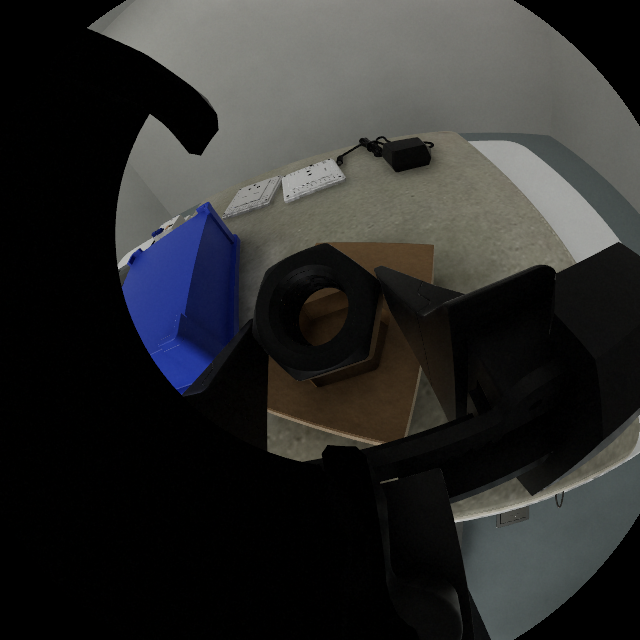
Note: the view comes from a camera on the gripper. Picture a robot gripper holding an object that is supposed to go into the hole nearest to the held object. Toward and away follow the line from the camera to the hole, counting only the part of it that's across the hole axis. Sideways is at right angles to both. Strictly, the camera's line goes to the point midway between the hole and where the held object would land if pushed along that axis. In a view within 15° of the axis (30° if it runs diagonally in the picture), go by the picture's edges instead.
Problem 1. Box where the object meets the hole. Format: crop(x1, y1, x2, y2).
crop(250, 260, 430, 440)
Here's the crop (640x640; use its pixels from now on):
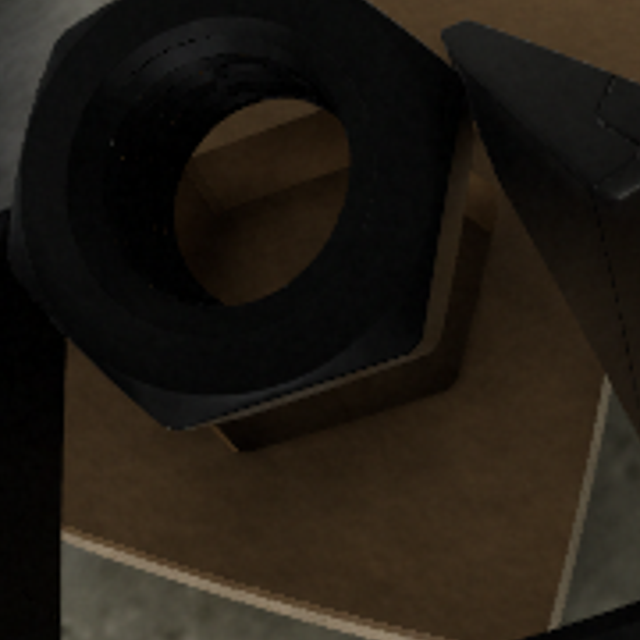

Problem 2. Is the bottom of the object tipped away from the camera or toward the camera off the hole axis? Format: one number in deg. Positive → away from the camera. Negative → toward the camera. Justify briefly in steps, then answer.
Bottom at [278, 209]
20 mm back along its center line: [237, 185]
If it were straight, that would be at [231, 128]
The difference has a component of 43.8 px toward the camera
At about 5.91 px/mm, that's 43.8 / 5.91 = 7.4 mm
Its top leans asin(7.4 / 20) = 22° that way, so its bottom points away from the camera
So: 22

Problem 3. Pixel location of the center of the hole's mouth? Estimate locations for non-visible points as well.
[304, 260]

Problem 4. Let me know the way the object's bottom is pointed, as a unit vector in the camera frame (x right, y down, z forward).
[0.29, 0.15, 0.95]

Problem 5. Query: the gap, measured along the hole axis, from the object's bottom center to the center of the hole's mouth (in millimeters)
13.5

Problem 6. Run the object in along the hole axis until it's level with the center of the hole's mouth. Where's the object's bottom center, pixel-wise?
[303, 254]
